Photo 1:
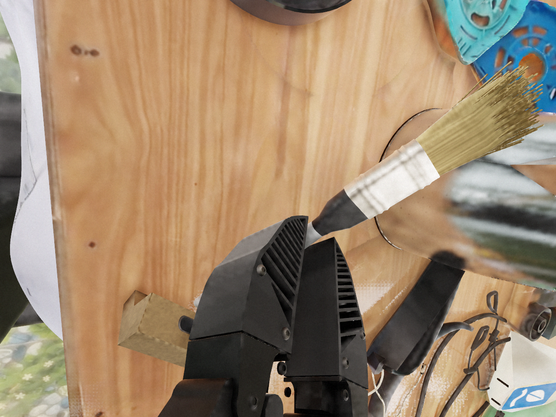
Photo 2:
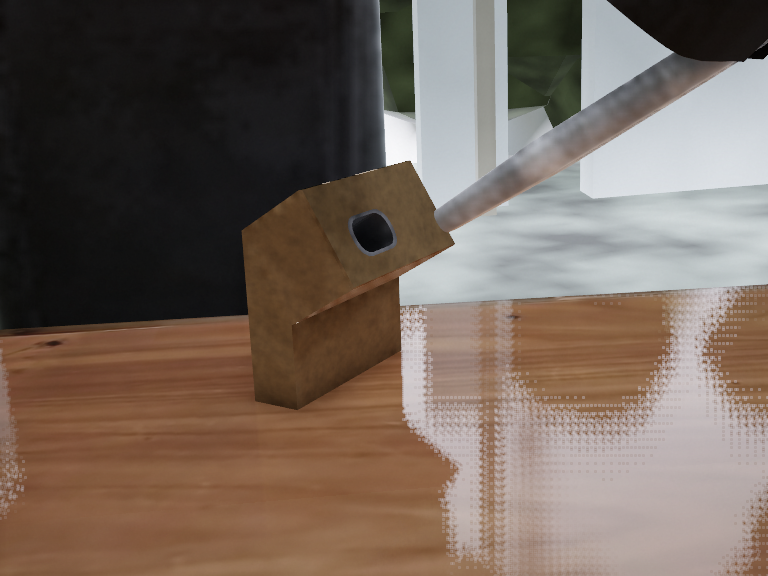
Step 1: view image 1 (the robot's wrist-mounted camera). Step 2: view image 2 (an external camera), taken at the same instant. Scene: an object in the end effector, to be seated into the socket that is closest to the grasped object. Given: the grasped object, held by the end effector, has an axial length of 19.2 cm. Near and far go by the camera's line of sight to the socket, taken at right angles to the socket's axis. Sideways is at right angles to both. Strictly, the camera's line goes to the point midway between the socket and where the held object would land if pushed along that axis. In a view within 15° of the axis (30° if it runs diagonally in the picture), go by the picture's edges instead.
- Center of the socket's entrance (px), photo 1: (189, 325)
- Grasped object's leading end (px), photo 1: (199, 304)
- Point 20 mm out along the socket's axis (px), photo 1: (209, 313)
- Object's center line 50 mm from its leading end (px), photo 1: (255, 268)
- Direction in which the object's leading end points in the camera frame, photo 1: [-0.74, 0.54, 0.39]
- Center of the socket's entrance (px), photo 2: (373, 232)
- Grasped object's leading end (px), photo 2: (446, 219)
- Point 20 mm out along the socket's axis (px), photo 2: (435, 193)
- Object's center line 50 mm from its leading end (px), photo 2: (628, 105)
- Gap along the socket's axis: 16.0 mm
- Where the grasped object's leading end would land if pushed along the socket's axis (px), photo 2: (397, 248)
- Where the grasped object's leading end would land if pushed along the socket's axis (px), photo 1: (184, 314)
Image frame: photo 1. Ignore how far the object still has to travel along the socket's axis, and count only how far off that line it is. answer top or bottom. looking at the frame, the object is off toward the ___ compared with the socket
top
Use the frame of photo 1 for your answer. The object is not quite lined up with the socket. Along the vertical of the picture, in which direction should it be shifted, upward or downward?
Downward
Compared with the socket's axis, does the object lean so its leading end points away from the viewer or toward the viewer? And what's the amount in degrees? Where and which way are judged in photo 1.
Away, 1 degree
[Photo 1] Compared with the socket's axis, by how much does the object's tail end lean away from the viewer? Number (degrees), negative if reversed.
-1
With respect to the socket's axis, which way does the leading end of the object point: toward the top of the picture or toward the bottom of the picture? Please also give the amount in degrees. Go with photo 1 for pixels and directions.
0 degrees
